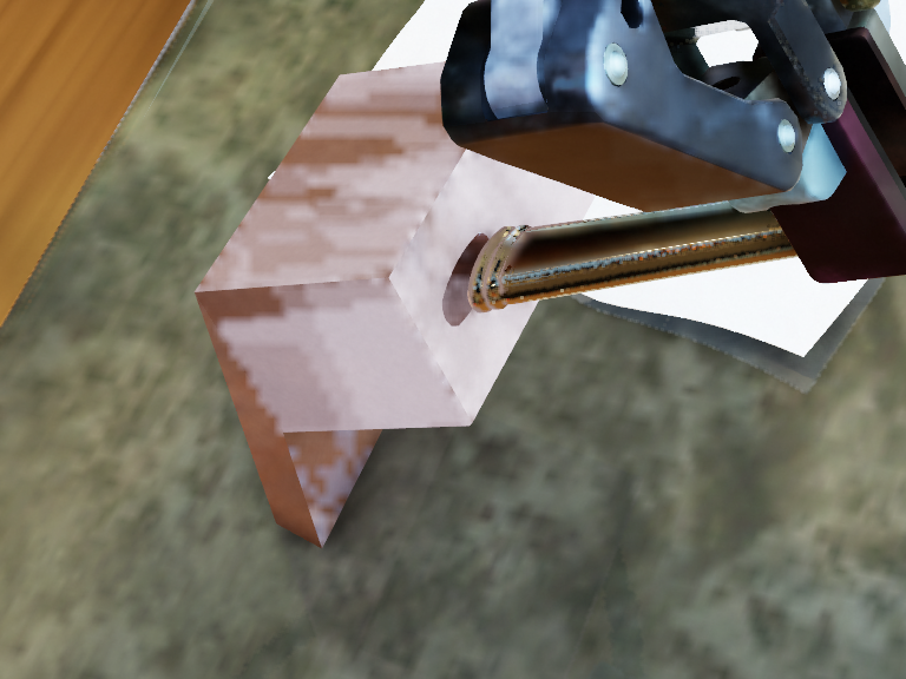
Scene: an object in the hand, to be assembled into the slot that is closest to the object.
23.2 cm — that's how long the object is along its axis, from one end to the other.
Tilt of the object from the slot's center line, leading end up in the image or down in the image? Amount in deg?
Down, 4°

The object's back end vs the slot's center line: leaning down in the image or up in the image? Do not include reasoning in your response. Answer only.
Up

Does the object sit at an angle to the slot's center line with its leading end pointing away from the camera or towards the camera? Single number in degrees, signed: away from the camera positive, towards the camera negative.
2

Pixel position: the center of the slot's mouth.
[468, 279]

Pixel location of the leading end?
[483, 271]

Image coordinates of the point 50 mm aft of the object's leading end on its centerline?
[705, 237]

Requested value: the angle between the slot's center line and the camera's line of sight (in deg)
56°

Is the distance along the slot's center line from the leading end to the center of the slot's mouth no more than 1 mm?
No

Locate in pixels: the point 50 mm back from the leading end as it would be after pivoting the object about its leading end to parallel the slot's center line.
[712, 254]

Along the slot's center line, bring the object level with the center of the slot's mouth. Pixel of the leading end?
[464, 272]
